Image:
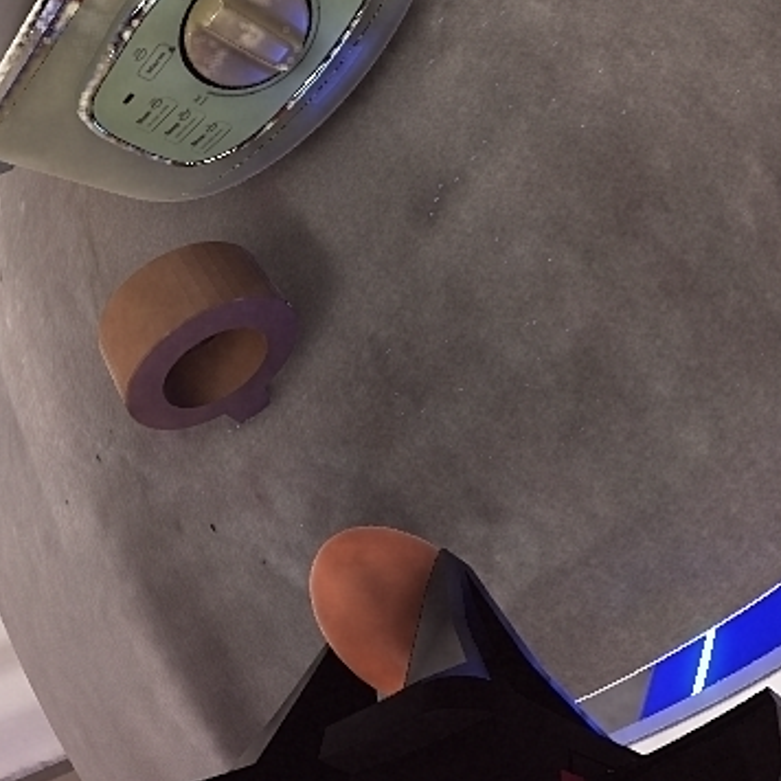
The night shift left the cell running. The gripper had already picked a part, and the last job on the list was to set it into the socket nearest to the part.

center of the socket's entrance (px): [216, 370]
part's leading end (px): [326, 542]
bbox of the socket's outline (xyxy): [163, 327, 267, 408]
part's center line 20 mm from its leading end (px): [376, 590]
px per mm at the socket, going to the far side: 1.3
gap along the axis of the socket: 79.2 mm
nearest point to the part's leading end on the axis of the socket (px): [333, 550]
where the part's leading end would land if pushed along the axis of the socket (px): [200, 345]
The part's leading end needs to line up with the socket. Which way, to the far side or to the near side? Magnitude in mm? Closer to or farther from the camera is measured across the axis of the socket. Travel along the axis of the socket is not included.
19.8 mm to the far side
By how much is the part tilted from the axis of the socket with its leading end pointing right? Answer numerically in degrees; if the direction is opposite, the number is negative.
-10
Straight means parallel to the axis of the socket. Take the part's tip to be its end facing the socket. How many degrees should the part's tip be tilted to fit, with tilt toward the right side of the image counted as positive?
10°
